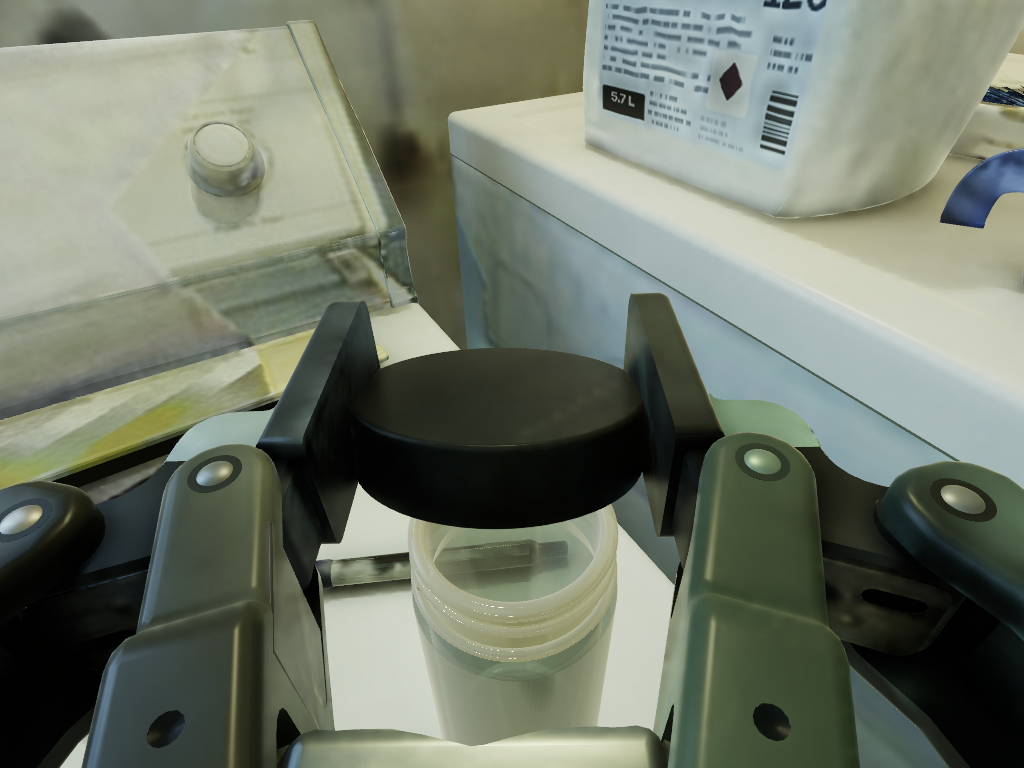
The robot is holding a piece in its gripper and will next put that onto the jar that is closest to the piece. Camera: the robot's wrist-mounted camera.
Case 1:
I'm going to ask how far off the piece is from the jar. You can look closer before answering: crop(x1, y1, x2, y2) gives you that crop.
crop(340, 220, 800, 680)
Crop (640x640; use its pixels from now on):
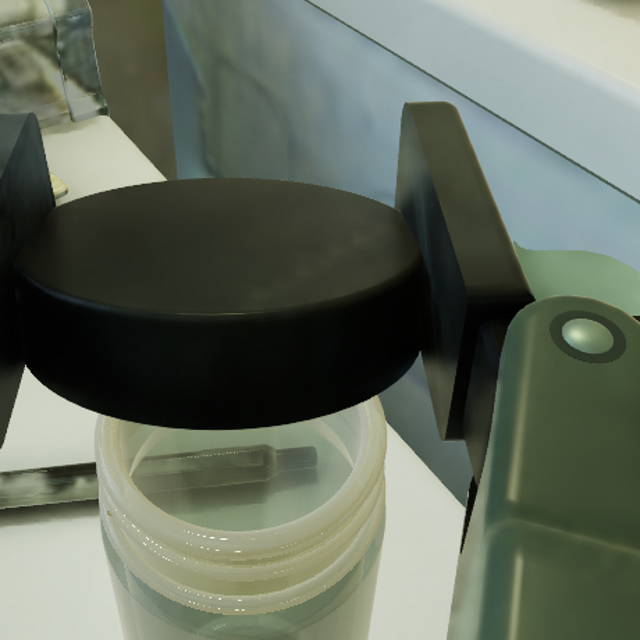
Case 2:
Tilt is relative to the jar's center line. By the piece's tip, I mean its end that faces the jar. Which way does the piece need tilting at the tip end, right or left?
Right
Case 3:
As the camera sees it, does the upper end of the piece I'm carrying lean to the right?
Yes
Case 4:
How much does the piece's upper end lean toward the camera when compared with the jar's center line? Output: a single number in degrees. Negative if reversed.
-18
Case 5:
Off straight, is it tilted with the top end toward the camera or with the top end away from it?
Top away
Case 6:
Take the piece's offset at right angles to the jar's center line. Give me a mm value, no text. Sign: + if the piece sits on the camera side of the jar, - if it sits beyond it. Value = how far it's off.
2.6
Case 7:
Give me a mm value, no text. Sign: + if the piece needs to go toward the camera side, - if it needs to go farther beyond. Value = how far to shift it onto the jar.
-2.6
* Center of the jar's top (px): (240, 417)
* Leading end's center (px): (220, 323)
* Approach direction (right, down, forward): [0.03, 0.79, 0.61]
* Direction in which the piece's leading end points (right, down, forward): [0.01, 0.94, 0.33]
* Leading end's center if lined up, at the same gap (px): (235, 309)
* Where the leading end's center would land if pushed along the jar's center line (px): (227, 431)
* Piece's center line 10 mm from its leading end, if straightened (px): (217, 265)
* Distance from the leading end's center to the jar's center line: 3.3 mm
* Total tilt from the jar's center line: 18°
